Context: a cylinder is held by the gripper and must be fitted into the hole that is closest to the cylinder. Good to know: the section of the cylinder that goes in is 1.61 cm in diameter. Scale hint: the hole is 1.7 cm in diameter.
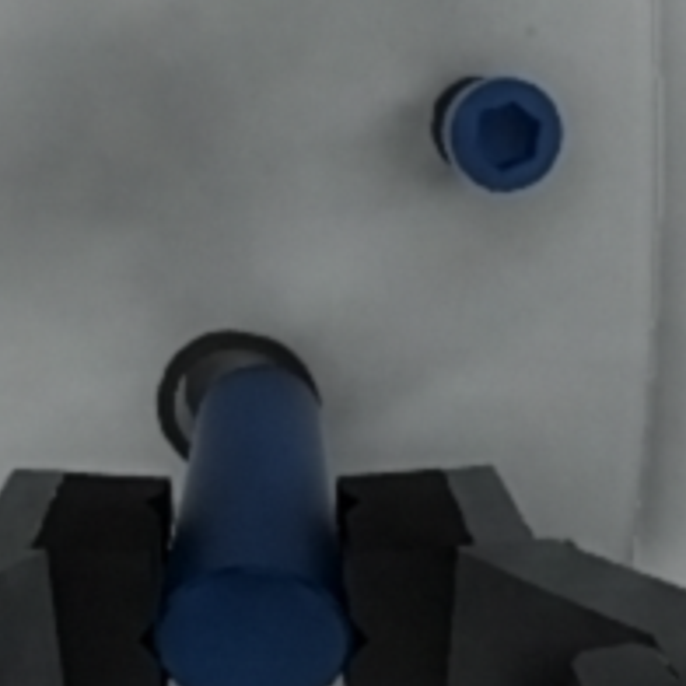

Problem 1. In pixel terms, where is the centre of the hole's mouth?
x=238, y=409

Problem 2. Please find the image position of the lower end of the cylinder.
x=260, y=420

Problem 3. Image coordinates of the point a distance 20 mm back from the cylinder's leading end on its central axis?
x=257, y=487

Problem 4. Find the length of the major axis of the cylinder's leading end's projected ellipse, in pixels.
124

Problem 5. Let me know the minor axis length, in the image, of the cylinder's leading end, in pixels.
111

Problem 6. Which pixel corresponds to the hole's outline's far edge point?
x=223, y=465

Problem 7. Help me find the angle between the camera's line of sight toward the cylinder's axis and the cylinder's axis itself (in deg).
22

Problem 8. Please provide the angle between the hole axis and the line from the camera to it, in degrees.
21

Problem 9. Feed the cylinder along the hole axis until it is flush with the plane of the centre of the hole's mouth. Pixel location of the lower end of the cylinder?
x=262, y=412

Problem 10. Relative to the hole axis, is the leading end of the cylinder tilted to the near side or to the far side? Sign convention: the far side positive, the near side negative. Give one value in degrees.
-1

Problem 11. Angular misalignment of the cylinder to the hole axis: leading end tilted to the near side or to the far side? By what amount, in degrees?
1 degree to the near side

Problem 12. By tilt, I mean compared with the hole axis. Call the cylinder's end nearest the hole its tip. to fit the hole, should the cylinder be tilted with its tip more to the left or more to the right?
right

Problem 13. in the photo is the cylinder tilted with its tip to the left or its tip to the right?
left

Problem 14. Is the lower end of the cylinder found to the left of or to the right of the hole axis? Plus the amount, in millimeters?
3 mm right

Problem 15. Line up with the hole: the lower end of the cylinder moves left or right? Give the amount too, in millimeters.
3 mm left
